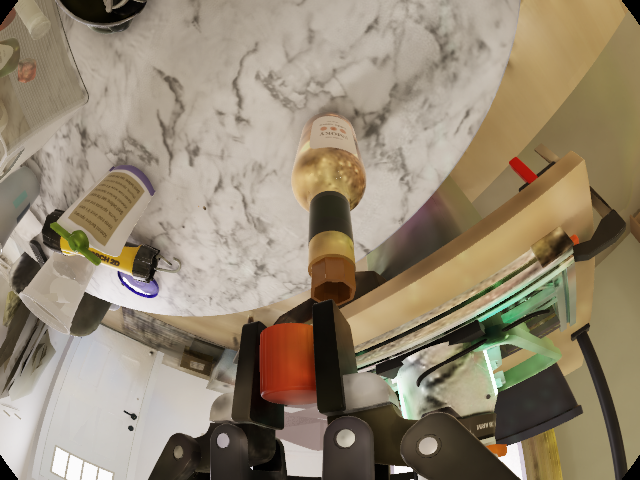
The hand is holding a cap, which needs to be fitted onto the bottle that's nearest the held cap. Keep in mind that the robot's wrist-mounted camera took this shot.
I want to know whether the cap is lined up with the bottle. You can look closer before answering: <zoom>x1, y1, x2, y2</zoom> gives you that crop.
<zoom>210, 250, 390, 430</zoom>
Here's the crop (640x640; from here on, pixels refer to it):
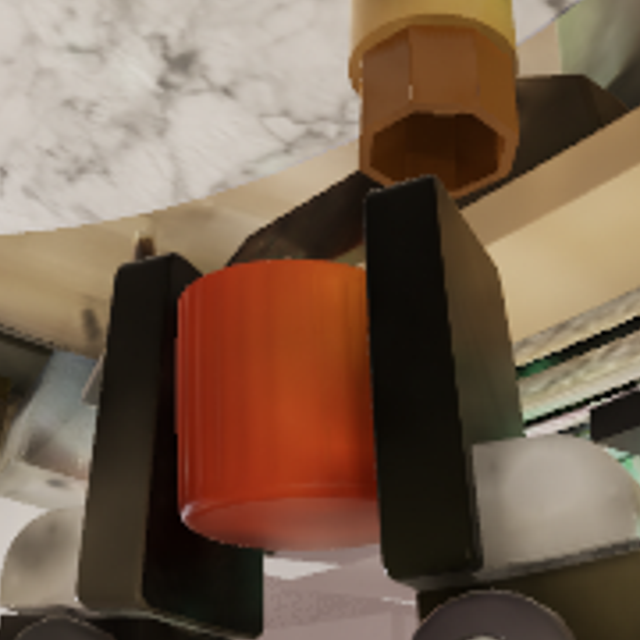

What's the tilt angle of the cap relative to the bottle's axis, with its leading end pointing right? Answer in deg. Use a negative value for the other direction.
-3

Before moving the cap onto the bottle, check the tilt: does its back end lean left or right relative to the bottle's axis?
Right

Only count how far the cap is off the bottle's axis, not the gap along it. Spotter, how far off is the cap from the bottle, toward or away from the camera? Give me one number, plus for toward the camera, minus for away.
+1.9 mm

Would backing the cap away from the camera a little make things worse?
No

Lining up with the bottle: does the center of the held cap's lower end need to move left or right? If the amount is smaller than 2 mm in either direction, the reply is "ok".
Right
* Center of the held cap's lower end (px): (298, 314)
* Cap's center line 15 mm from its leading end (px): (298, 459)
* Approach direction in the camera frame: [0.01, -0.67, 0.74]
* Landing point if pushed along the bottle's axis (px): (311, 140)
